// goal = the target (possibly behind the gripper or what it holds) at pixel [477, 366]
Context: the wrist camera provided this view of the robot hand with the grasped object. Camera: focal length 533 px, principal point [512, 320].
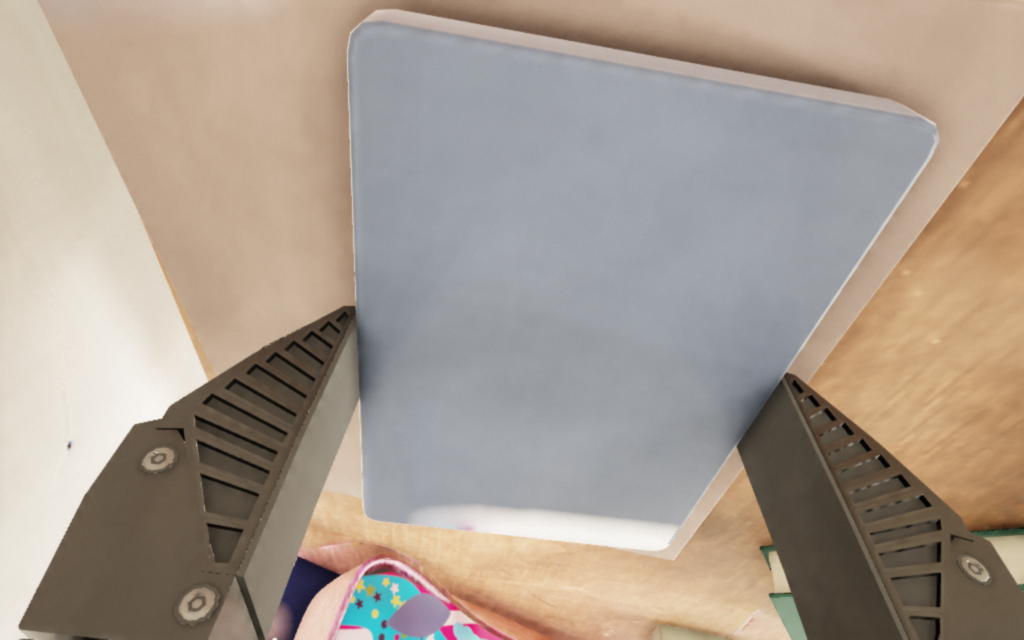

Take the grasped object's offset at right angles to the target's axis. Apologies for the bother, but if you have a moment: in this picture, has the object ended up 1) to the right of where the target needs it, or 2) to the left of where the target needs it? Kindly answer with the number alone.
1
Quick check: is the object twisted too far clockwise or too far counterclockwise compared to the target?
clockwise
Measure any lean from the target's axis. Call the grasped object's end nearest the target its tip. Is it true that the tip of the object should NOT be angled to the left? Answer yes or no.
yes
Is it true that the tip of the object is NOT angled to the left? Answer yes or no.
no
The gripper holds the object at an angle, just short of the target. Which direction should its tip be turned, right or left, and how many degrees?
Right, 6 degrees
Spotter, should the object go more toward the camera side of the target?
No
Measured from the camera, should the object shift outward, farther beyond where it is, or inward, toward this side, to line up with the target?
Outward
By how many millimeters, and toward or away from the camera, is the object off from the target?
31.1 mm toward the camera.
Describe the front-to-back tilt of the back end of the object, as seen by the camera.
Leaning toward the camera
